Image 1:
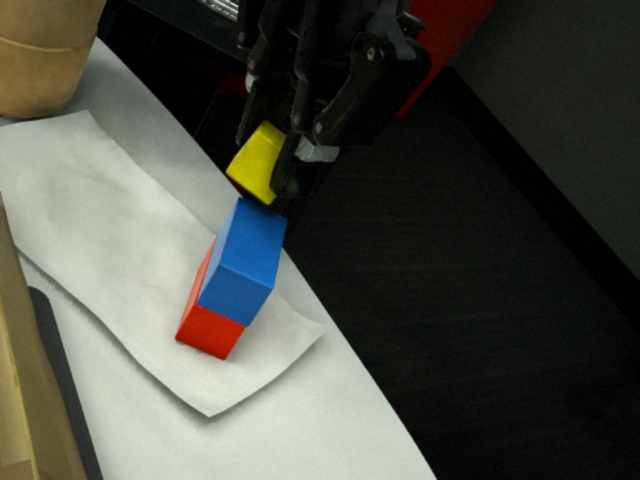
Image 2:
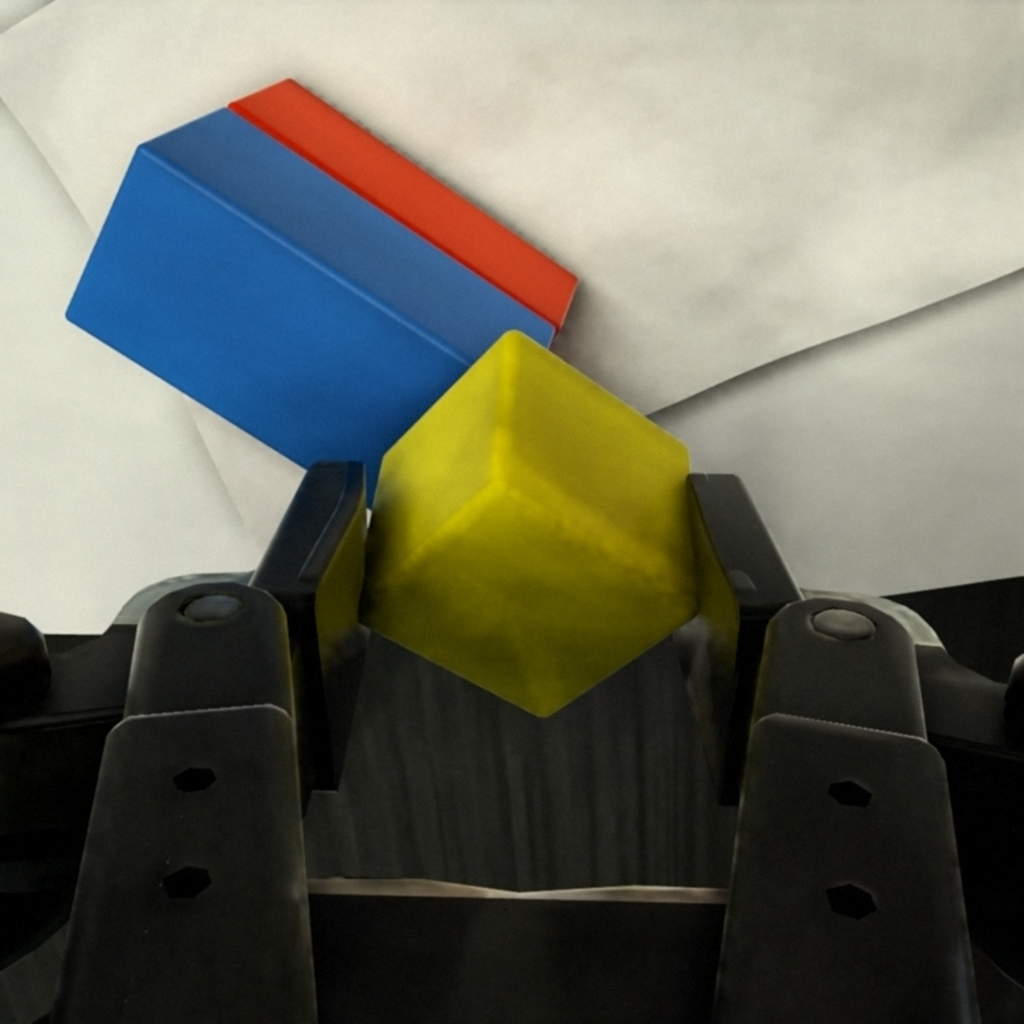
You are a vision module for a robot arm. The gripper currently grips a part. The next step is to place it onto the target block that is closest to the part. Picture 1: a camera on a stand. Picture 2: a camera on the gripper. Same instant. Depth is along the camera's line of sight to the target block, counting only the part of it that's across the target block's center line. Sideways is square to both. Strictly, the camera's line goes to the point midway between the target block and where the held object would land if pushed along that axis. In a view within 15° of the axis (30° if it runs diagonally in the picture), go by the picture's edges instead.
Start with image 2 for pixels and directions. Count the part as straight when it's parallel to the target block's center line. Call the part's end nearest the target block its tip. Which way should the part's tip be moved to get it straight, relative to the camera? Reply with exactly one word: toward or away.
away

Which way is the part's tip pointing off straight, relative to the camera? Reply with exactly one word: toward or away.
toward

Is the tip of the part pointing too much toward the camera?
Yes

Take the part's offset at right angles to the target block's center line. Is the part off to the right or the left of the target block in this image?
The right

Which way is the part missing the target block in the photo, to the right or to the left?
It's missing it to the right.

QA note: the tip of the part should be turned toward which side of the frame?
Right

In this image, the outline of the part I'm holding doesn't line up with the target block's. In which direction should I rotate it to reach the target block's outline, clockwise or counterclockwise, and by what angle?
Counterclockwise, 8°.
